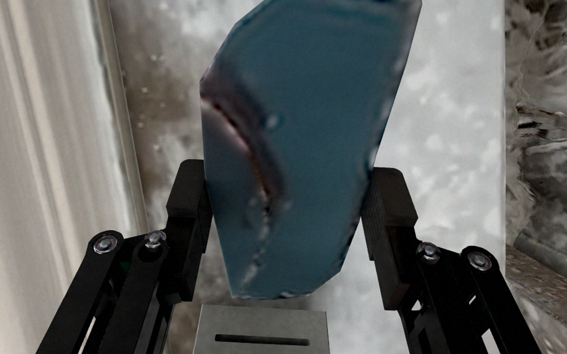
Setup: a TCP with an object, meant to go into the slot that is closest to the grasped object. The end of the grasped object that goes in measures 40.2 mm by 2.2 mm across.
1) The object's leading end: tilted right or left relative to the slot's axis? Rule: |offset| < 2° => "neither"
neither

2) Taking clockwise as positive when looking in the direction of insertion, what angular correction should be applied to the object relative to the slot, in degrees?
7.2°

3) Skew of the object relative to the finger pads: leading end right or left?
left

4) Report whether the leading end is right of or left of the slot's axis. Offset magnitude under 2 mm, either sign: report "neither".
right

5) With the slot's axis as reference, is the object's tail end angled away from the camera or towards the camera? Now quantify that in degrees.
0.0°

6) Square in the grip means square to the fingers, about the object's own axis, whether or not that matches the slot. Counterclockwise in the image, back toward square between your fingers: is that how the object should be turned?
No

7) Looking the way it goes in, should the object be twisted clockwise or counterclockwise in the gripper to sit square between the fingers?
It should be twisted clockwise in the gripper.

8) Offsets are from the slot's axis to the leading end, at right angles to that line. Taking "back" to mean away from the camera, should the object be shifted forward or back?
forward

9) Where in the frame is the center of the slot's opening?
(262, 340)

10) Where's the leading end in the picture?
(279, 297)

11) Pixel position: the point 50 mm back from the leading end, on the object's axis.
(293, 209)

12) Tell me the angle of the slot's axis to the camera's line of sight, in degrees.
23.3°

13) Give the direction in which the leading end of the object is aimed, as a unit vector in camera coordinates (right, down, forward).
[-0.06, 0.76, 0.65]

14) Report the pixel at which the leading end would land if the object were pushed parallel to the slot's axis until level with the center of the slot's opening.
(274, 332)

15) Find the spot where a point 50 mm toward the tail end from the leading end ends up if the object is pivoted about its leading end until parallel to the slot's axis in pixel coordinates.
(292, 209)
